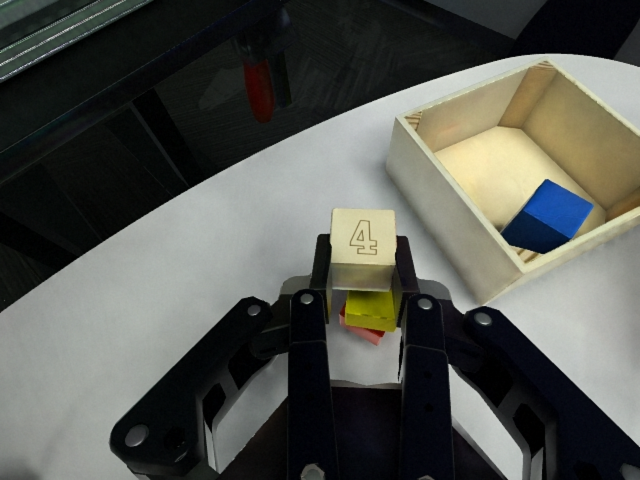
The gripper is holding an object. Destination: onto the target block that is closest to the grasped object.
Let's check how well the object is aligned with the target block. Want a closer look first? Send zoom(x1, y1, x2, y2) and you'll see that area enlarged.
zoom(320, 190, 490, 360)
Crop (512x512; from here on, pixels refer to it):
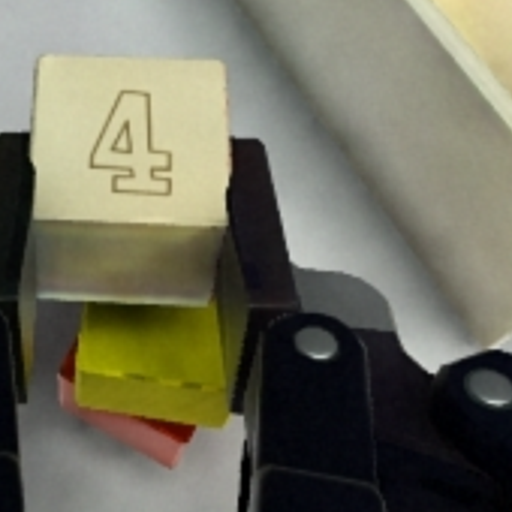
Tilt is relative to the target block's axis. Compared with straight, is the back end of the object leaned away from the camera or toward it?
Away from the camera
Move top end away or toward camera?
toward
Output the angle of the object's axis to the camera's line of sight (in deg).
29°
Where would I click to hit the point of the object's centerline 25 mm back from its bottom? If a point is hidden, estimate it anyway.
(128, 145)
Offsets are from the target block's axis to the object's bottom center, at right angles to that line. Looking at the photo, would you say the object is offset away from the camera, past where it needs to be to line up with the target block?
Yes
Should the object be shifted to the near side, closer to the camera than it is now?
Yes
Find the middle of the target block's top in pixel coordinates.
(169, 300)
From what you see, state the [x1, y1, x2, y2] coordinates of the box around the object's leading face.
[31, 149, 212, 309]
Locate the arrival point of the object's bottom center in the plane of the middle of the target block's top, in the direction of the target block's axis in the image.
(118, 255)
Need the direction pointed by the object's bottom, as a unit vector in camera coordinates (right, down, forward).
[0.06, 0.54, 0.84]
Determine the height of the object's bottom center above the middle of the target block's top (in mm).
14 mm
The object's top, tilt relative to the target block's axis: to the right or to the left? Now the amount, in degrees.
left, 2°
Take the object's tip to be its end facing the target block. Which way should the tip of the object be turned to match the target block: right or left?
Left
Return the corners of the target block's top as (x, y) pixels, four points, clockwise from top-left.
(97, 210), (260, 234), (248, 397), (73, 369)
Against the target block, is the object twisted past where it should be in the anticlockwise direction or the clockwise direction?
anticlockwise
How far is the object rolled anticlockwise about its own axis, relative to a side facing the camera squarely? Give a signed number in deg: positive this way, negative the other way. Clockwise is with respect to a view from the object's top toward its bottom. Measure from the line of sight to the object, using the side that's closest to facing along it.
+3
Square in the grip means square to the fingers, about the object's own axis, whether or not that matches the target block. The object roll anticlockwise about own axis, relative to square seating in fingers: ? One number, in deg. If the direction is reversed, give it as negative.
0
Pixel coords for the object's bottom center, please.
(122, 225)
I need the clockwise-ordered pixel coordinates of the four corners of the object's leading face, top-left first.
(41, 149), (206, 154), (212, 309), (31, 301)
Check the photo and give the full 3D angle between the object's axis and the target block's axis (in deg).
6°
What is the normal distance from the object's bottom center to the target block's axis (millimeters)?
12 mm
